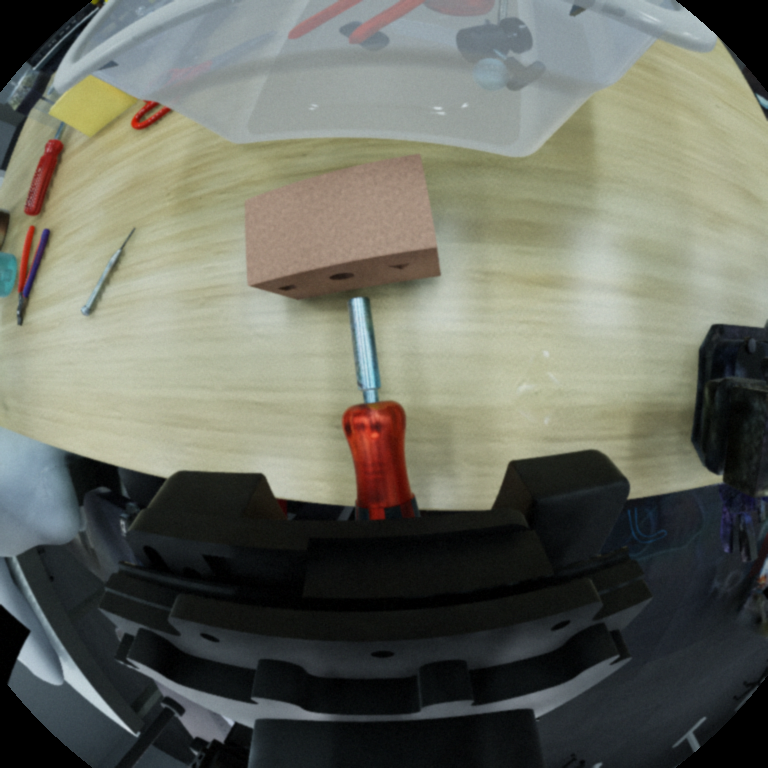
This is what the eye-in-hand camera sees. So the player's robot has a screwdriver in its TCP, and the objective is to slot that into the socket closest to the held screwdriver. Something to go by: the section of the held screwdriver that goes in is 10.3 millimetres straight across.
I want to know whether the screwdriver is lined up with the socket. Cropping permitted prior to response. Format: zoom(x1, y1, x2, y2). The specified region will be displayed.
zoom(290, 220, 430, 360)
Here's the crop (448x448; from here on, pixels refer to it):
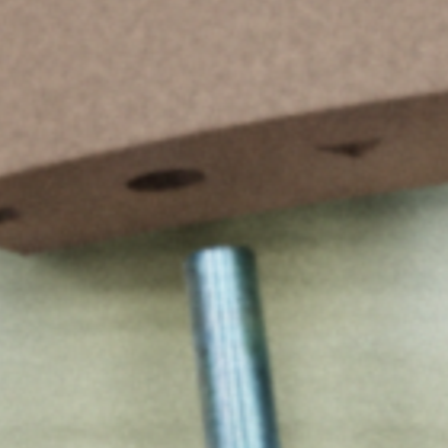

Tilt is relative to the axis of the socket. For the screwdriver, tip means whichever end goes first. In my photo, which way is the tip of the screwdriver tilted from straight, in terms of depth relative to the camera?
Away from the camera

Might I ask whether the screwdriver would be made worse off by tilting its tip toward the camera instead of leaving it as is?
No

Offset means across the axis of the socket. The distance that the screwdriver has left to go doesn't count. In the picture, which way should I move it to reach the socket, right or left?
left

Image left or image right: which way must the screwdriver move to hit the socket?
Image left
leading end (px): (219, 255)
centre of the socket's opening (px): (165, 180)
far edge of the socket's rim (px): (167, 190)
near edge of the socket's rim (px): (163, 170)
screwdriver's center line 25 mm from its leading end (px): (241, 429)
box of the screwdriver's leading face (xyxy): [182, 243, 255, 266]
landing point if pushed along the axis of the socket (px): (210, 174)
